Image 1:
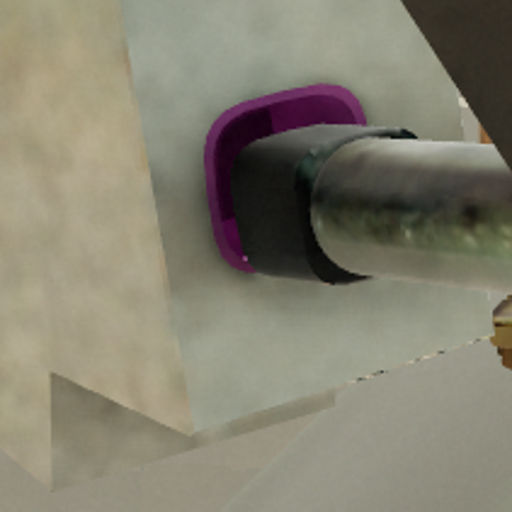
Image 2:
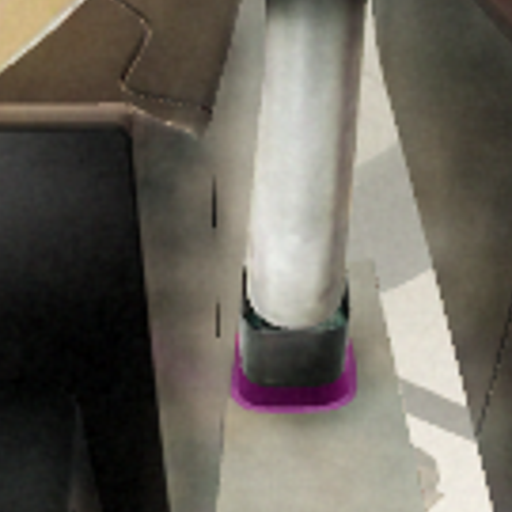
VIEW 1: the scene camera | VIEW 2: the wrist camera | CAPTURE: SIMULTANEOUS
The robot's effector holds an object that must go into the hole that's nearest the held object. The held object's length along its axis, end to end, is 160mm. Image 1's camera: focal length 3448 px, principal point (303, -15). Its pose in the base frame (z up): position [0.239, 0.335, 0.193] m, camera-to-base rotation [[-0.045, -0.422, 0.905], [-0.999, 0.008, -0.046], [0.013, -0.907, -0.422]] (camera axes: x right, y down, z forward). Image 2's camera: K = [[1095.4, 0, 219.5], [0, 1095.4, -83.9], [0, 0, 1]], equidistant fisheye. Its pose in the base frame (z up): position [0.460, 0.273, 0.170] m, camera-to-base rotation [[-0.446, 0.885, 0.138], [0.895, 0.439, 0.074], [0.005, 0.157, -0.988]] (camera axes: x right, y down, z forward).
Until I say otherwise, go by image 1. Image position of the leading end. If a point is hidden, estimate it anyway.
(296, 199)

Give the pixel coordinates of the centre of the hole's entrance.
(290, 177)

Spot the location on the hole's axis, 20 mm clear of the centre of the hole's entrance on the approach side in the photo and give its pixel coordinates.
(395, 210)

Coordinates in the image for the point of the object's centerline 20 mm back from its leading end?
(399, 209)

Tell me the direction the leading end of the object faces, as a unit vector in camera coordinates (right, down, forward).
[-0.47, 0.01, 0.88]

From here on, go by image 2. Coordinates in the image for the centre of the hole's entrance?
(292, 366)

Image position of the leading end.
(292, 352)

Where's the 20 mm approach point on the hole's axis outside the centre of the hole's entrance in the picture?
(296, 267)

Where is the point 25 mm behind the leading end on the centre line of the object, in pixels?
(297, 239)

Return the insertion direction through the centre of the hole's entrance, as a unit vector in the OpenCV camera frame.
[0.01, 0.90, 0.43]

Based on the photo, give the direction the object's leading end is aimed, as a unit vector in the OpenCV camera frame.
[0.02, 0.85, 0.53]

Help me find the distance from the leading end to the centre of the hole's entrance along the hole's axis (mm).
0.9

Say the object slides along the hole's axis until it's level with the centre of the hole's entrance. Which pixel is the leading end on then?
(292, 356)

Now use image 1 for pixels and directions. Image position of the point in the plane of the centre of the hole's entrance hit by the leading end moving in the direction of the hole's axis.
(292, 198)

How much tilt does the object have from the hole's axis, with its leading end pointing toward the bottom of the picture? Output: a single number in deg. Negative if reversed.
6

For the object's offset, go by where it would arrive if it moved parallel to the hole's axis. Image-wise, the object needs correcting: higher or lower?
Higher

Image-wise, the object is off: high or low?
Low

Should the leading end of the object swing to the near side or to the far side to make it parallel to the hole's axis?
Near side

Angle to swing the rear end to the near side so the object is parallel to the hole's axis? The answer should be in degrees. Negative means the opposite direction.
-2

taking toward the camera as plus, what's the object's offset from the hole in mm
-0.8 mm
